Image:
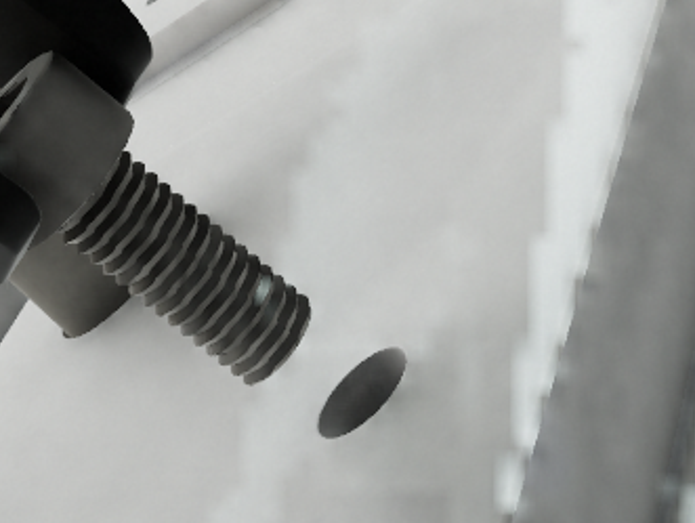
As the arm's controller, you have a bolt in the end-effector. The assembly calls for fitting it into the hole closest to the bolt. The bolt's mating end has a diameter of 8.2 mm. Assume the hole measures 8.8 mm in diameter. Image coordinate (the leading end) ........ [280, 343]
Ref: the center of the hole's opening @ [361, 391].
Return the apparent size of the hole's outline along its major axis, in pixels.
114 px

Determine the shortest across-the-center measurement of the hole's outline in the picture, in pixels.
46 px

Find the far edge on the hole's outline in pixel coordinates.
[344, 375]

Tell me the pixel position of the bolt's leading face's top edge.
[314, 301]

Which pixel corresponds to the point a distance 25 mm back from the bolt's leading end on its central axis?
[29, 143]

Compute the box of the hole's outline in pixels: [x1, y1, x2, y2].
[318, 347, 404, 436]

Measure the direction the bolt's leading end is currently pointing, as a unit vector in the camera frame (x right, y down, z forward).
[0.71, 0.63, 0.33]

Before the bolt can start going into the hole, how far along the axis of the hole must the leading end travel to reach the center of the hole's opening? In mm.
7.2 mm

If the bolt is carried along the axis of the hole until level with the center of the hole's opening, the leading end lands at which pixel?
[340, 402]

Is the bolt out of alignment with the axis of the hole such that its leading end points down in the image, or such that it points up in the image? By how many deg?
up, 5°

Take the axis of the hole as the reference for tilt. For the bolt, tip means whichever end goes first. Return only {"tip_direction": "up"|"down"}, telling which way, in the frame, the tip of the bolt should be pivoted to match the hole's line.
{"tip_direction": "down"}

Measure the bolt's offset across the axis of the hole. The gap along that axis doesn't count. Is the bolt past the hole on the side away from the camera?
Yes

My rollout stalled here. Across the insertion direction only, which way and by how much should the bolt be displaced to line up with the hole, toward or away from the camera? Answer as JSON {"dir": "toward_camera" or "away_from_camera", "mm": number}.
{"dir": "toward_camera", "mm": 1.4}

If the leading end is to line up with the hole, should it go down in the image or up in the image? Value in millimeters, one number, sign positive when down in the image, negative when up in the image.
-1.7

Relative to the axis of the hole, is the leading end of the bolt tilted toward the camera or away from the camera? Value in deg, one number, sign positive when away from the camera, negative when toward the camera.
-1
